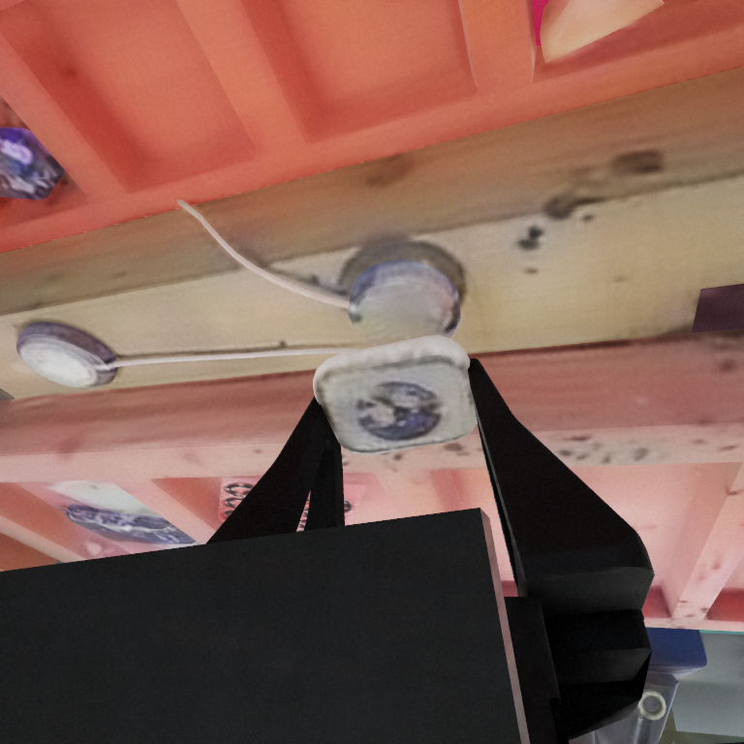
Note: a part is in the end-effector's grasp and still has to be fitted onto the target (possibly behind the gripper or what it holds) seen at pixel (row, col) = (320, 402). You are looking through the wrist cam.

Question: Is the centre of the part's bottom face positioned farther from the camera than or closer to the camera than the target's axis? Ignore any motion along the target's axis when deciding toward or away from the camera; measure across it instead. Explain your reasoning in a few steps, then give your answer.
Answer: Leading end at [397, 386], target at [402, 320]
Gap along the axis ≈ 18.9 mm
Pushed straight on, it lands at [402, 339]
Its miss has a component of 18.7 px farther from the camera
Scale that way ≈ 2.08 px/mm
Offset = 18.7 / 2.08 = 9.0 mm
Final answer: farther

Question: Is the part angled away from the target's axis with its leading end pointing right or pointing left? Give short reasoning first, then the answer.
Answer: Leading end at [397, 386]
10 mm back along its center line: [398, 410]
If it were straight, that would be at [394, 413]
The difference has a component of 3.0 px right
At about 3.41 px/mm, that's 3.0 / 3.41 = 0.9 mm
Its tail end leans asin(0.9 / 10) = 5° that way, so its leading end points left
Final answer: left

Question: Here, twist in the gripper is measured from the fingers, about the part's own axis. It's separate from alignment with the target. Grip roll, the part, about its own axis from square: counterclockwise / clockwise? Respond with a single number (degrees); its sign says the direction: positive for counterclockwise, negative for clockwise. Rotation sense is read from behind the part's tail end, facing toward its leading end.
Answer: 2

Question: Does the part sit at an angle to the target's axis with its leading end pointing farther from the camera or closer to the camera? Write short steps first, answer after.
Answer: Leading end at [397, 386]
10 mm back along its center line: [398, 410]
If it were straight, that would be at [394, 413]
The difference has a component of 3.4 px closer to the camera
At about 1.86 px/mm, that's 3.4 / 1.86 = 1.8 mm
Its tail end leans asin(1.8 / 10) = 10° that way, so its leading end points farther from the camera
Final answer: farther

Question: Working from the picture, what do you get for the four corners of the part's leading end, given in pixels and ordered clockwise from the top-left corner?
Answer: [311, 357], [456, 326], [476, 413], [348, 435]

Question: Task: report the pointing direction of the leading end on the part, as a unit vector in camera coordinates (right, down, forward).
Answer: [0.02, -0.68, 0.74]
